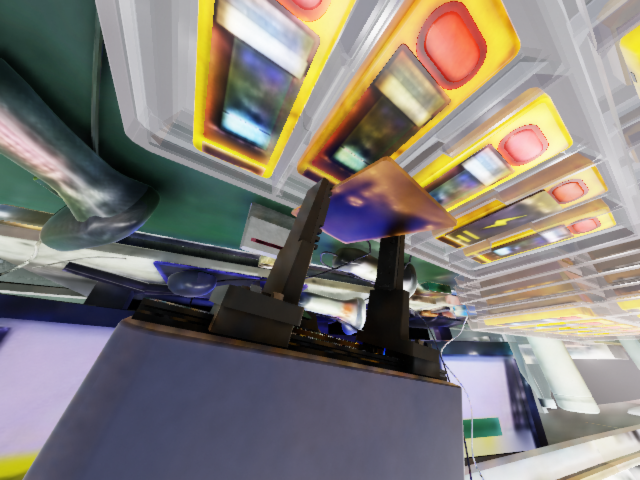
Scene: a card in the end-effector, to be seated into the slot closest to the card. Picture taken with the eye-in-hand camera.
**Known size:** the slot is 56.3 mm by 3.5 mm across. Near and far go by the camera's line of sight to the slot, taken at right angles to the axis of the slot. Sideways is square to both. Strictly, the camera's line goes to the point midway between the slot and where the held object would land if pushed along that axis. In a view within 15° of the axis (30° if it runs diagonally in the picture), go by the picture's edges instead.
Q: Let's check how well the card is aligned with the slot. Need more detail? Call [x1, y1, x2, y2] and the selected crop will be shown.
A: [230, 60, 510, 340]
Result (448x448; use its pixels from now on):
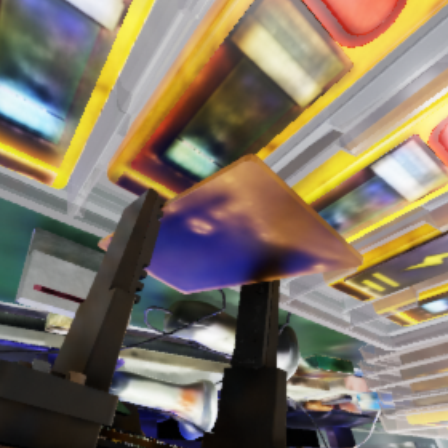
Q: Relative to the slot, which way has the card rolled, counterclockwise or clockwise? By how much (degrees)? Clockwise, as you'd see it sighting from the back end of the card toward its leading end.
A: Clockwise, 7°
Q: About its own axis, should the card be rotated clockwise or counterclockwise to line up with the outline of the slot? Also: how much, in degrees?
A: Counterclockwise, 7°
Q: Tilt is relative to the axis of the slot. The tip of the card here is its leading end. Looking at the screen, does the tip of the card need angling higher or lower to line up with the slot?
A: Lower
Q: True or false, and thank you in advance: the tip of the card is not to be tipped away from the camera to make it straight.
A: True
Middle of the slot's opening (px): (79, 300)
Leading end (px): (144, 270)
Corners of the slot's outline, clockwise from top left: (41, 286), (114, 309), (114, 313), (40, 291)
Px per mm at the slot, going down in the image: 1.4
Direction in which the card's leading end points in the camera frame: [-0.53, 0.12, 0.84]
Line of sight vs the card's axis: 34°
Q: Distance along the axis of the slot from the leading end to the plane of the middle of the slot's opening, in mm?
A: Unclear at this size: roughly 69 to 93 mm. A closer look would help.
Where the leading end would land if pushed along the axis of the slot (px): (80, 299)
